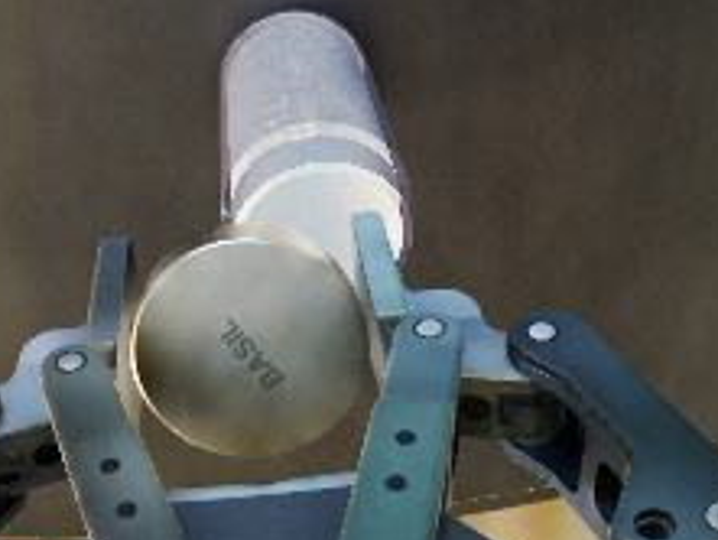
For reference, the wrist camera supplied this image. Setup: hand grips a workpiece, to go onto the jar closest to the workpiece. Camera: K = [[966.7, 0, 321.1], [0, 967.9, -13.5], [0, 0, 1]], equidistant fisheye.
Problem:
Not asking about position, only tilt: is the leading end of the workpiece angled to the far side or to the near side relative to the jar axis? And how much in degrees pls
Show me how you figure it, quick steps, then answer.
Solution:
Leading end at x=249, y=329
10 mm back along its center line: x=249, y=346
If it were straight, that would be at x=250, y=362
The difference has a component of 13.5 px to the near side
At about 3.94 px/mm, that's 13.5 / 3.94 = 3.4 mm
Its rear end leans asin(3.4 / 10) = 20° that way, so its leading end points to the far side
=> 20° to the far side

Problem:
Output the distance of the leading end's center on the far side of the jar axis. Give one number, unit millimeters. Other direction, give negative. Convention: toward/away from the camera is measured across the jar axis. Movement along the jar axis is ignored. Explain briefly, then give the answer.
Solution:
Leading end at x=249, y=329, jar at x=317, y=211
Gap along the axis ≈ 35.9 mm
Pushed straight on, it lands at x=243, y=230
Its miss has a component of 11.4 px to the far side
Scale that way ≈ 3.64 px/mm
Offset = 11.4 / 3.64 = 3.1 mm
=> +3.1

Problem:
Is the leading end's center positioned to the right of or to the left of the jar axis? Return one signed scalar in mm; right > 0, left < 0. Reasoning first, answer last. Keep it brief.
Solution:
Leading end at x=249, y=329, jar at x=317, y=211
Gap along the axis ≈ 35.9 mm
Pushed straight on, it lands at x=243, y=230
Its miss has a component of 75.9 px left
Scale that way ≈ 4.38 px/mm
Offset = 75.9 / 4.38 = 17.3 mm
=> -17.3

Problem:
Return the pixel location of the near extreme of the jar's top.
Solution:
x=310, y=129

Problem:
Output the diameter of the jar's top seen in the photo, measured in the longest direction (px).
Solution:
186

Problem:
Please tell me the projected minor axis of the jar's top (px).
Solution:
153

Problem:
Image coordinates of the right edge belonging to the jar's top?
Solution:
x=409, y=200

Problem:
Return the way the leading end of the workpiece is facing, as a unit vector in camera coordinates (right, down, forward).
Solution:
[-0.07, 0.01, 1.00]
